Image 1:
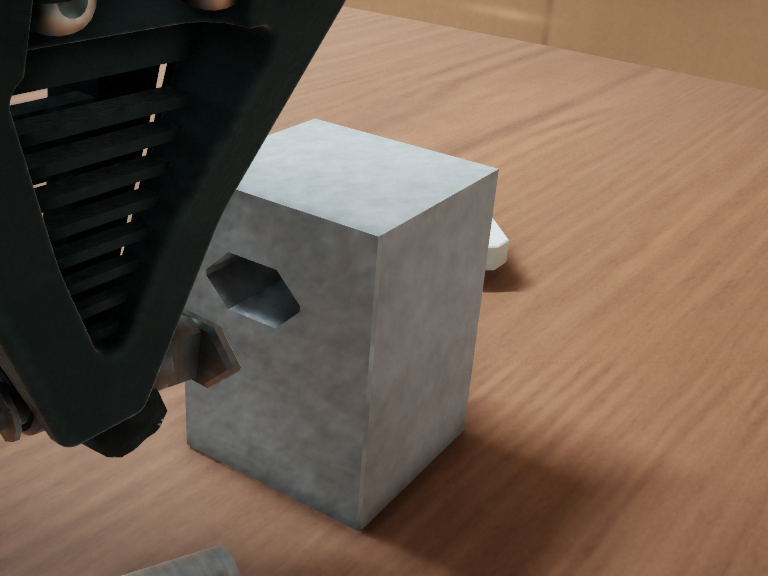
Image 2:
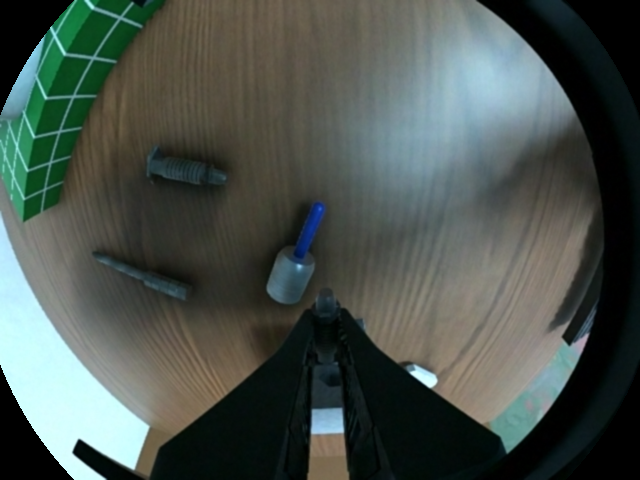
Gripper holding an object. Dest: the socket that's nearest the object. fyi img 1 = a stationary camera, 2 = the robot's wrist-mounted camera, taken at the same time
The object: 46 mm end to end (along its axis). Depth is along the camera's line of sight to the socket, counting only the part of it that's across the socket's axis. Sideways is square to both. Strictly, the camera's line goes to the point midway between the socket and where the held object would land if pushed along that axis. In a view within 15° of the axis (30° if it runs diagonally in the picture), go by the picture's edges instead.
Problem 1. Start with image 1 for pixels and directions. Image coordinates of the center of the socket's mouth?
(251, 290)

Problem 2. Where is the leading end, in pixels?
(197, 343)

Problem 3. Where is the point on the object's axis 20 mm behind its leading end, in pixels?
(99, 374)

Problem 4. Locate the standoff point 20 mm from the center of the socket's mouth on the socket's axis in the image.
(176, 331)

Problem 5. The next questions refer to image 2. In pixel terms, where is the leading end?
(325, 356)

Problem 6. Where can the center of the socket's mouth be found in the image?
(339, 376)

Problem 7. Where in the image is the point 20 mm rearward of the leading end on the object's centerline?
(325, 334)

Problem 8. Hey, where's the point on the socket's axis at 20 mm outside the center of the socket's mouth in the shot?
(338, 356)

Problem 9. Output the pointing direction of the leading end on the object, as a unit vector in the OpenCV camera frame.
[0.02, 0.82, 0.56]

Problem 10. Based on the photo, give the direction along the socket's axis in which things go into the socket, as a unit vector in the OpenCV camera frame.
[0.10, 0.89, 0.44]

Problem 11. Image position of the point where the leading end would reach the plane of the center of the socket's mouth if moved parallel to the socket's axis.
(329, 377)

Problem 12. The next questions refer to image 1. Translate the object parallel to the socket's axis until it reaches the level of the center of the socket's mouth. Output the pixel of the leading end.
(275, 298)

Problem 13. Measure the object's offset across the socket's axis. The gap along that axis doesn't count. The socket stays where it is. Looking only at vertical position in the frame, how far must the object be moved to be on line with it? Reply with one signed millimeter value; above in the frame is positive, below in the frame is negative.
+4 mm

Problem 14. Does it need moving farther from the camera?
Yes.

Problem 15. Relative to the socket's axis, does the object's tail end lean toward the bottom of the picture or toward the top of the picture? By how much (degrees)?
Up, 10°

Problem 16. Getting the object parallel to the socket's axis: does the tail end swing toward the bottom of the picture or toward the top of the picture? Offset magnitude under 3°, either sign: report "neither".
Down

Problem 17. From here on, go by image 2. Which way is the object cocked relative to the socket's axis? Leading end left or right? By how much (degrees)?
Left, 4°
